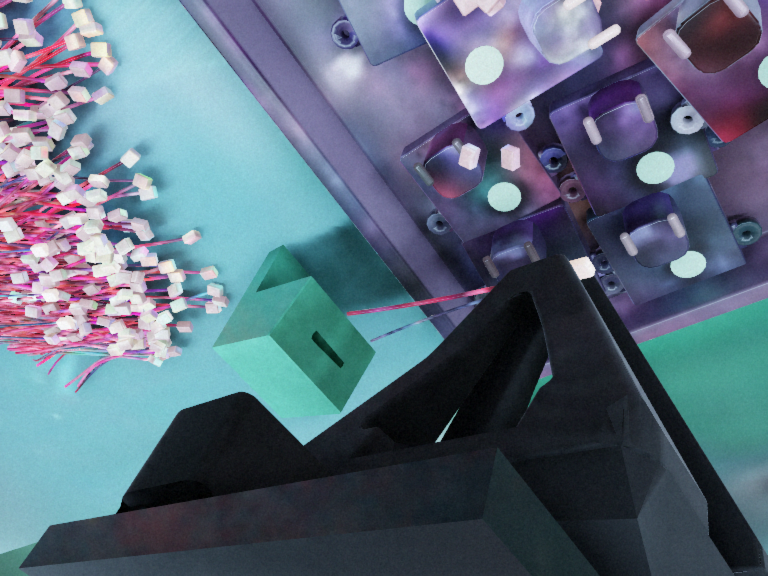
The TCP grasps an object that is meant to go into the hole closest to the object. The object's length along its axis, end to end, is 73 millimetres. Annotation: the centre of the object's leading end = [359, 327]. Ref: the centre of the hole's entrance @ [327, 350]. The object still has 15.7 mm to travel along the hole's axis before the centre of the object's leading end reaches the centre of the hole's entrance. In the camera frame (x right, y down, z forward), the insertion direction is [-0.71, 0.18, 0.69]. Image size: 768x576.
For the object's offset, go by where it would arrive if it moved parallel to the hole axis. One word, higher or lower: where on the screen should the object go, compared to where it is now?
lower

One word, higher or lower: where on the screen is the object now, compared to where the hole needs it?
higher

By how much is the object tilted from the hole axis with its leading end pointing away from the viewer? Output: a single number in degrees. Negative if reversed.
-3

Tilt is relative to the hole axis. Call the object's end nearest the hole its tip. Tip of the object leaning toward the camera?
Yes
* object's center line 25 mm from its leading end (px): [425, 310]
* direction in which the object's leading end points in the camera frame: [-0.73, 0.22, 0.65]
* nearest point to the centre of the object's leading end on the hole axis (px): [362, 344]
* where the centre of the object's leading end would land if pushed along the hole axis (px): [324, 334]
